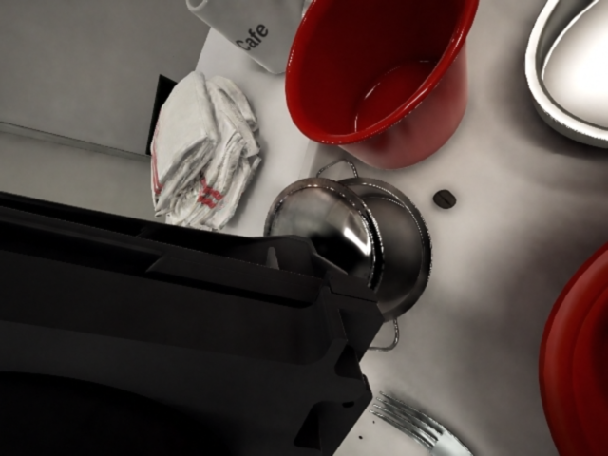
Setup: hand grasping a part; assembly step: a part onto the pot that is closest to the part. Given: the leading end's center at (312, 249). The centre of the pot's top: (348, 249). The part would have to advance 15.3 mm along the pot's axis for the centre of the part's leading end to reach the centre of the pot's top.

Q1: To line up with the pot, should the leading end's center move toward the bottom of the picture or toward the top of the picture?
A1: down

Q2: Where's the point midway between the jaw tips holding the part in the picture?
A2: (296, 250)

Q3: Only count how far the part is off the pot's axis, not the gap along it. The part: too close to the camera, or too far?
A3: Too far

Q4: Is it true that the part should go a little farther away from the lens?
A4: No

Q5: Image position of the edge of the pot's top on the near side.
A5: (431, 240)

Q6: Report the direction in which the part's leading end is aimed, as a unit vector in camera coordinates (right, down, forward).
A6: [0.60, -0.10, 0.79]

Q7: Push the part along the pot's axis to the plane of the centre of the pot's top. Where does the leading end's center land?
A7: (325, 248)
